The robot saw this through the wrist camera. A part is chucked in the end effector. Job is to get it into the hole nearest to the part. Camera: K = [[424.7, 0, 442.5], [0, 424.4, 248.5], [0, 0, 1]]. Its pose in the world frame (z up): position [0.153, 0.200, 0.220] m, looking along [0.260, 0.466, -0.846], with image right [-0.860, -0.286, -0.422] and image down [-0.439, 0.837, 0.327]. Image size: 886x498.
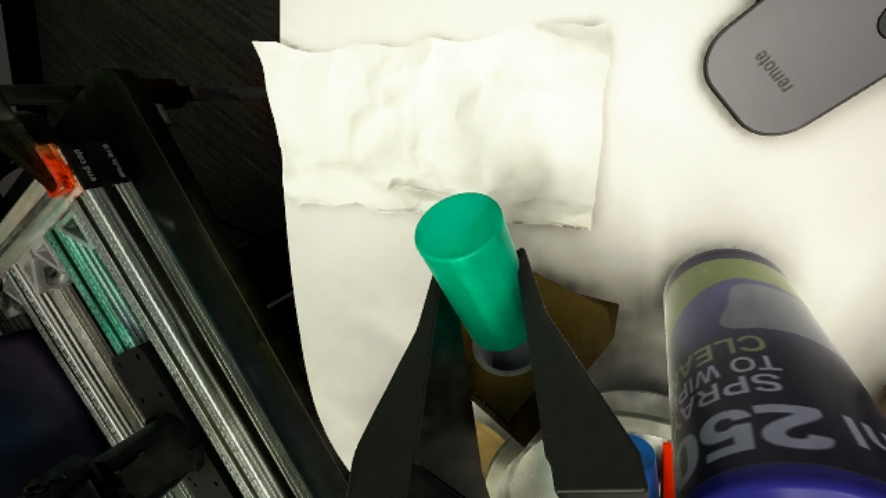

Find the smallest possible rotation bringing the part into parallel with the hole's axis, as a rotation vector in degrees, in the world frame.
[2, 3, 3]

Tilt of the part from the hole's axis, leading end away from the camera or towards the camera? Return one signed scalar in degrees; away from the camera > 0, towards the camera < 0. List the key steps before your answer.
Leading end at (501, 319)
50 mm back along its center line: (465, 243)
If it were straight, that would be at (459, 237)
The difference has a component of 7.8 px towards the camera
At about 1.91 px/mm, that's 7.8 / 1.91 = 4.1 mm
Its back end leans asin(4.1 / 50) = 5° that way, so its leading end points away from the camera
=> 5

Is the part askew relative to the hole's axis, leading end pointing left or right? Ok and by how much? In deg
left, 1°

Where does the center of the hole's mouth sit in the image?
(510, 339)

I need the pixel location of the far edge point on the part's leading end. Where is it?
(488, 294)

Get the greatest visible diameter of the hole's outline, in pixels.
69 px

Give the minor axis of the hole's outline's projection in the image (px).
58 px

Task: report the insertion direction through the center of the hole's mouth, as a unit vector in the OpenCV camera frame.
[0.38, 0.67, 0.64]

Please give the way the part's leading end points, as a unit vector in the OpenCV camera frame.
[0.34, 0.62, 0.70]

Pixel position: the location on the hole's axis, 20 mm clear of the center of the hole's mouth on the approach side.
(497, 313)

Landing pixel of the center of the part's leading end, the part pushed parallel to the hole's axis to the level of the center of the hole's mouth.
(511, 338)
